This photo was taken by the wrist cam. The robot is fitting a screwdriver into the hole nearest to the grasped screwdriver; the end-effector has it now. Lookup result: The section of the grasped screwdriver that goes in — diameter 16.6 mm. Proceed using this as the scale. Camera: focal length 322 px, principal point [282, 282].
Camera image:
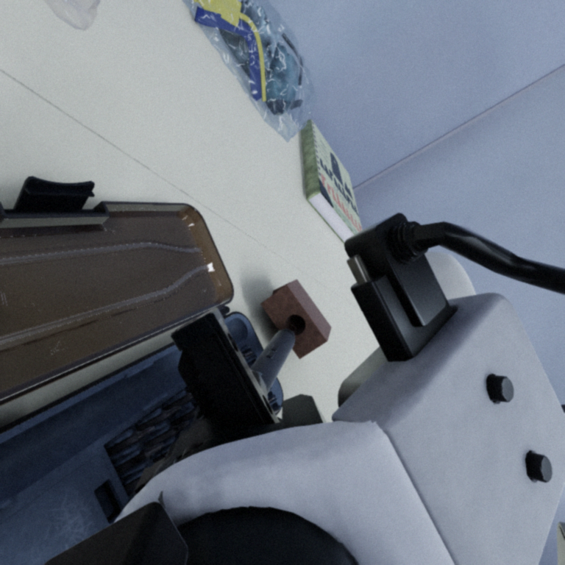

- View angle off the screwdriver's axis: 24 deg
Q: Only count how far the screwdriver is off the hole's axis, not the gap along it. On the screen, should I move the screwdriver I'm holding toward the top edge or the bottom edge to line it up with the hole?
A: top
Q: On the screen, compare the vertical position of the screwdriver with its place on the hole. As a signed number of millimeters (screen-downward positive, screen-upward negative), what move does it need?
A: -3 mm
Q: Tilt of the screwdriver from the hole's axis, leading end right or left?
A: Right
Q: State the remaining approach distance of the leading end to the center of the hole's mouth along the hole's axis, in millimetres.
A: Unclear at this size: about 0 to 21 mm. A closer look would settle it.
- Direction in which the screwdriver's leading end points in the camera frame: [0.25, -0.21, 0.95]
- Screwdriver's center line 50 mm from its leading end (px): [275, 354]
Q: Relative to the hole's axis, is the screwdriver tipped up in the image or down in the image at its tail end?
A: Down
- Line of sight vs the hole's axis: 17 deg
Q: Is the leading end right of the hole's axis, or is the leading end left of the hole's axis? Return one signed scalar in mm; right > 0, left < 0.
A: -3
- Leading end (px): [291, 329]
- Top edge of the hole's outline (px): [295, 314]
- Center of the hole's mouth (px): [295, 325]
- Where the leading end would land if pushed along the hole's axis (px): [291, 328]
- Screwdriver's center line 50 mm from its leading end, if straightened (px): [277, 347]
